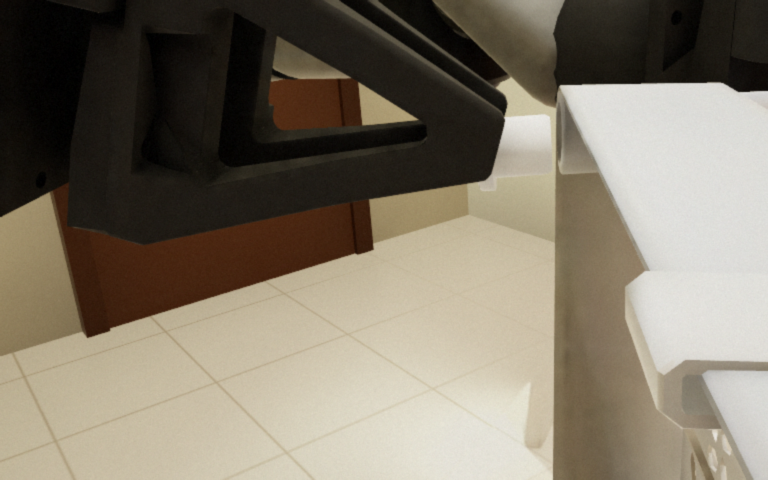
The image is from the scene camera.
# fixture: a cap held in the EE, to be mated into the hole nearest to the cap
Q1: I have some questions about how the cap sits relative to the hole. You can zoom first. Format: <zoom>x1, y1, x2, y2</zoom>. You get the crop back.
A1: <zoom>480, 80, 630, 230</zoom>
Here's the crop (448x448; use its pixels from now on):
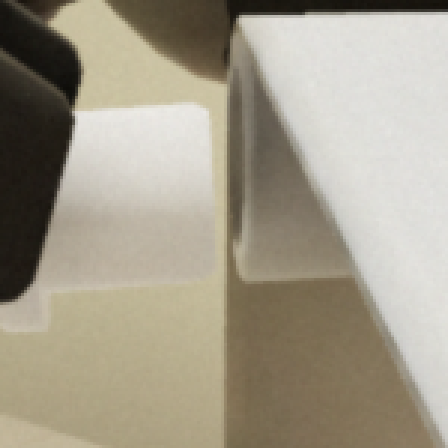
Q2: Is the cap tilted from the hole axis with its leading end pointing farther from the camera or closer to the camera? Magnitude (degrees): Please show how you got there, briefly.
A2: If it were straight, the cap would be seen about 87° from end-on
It's seen about 89° from end-on
Its back end leans 89 - 87 = 2° farther from the camera, so its leading end points closer to the camera
Answer: Closer, 2°
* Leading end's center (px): (212, 191)
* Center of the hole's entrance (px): (238, 156)
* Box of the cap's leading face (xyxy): [208, 102, 216, 280]
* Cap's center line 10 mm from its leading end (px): (74, 201)
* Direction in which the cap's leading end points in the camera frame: [0.98, -0.05, -0.21]
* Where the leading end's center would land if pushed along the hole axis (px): (243, 189)
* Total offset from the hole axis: 5.3 mm
